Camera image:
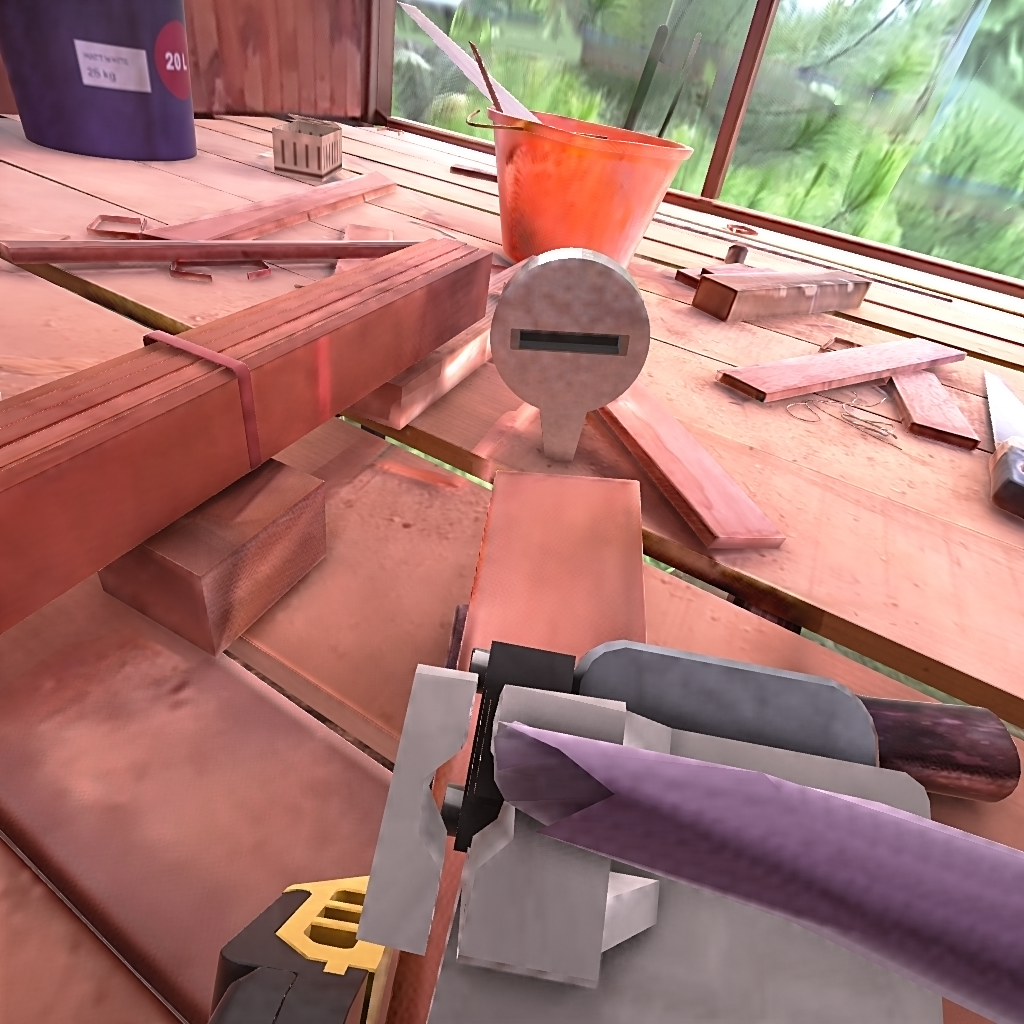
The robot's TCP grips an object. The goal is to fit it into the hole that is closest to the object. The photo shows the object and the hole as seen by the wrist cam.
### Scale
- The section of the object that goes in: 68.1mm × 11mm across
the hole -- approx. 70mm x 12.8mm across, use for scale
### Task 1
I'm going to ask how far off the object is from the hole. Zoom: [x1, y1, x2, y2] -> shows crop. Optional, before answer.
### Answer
[310, 300, 750, 740]
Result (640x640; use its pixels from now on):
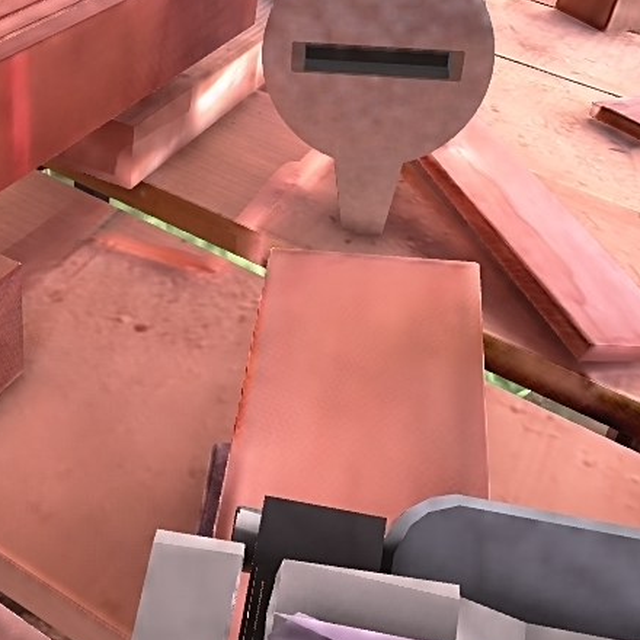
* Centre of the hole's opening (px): (376, 61)
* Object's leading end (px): (373, 266)
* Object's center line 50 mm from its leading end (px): (368, 373)
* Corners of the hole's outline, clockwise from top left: (303, 44), (453, 52), (449, 79), (302, 70)
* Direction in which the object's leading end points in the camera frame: [0.10, -0.65, 0.75]
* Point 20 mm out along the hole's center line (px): (376, 77)
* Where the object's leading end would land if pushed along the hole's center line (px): (376, 82)

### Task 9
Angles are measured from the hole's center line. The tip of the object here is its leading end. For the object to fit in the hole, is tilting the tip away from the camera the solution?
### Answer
Yes

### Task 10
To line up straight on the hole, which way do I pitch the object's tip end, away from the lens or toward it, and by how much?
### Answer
Away from the lens, 5°

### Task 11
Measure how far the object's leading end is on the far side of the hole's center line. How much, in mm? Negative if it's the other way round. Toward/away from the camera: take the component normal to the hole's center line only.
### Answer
+10.0

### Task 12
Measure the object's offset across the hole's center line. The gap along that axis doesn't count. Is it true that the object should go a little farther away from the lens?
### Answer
No
